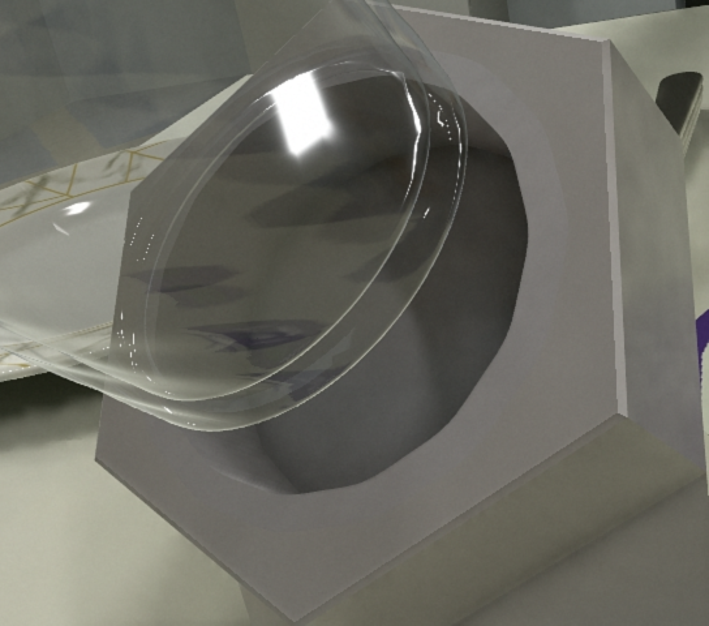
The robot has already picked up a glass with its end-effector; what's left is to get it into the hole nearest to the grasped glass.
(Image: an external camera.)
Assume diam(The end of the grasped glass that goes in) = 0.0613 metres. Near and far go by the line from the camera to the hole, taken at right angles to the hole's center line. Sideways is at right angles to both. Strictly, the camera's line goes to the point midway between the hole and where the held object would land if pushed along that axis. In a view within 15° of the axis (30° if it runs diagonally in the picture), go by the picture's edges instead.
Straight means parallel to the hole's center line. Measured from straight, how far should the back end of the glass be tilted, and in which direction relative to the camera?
10.8°, toward the camera

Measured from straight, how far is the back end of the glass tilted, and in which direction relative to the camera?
10.8°, away from the camera

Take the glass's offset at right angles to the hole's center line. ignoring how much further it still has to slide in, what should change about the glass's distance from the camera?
make it farther

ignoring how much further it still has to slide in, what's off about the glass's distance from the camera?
it's too close

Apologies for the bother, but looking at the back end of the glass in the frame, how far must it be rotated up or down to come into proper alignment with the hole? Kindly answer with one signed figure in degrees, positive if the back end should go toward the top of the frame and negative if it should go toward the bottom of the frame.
-5.1°

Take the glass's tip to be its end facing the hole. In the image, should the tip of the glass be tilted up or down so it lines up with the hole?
up
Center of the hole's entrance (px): (316, 275)
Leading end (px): (280, 233)
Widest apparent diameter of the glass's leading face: 444 px
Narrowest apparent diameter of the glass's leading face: 255 px
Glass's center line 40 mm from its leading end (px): (42, 46)
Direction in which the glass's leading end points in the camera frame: [0.69, 0.46, 0.56]
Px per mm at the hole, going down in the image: 6.7
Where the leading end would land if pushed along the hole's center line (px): (358, 282)
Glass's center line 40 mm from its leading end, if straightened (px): (51, 89)
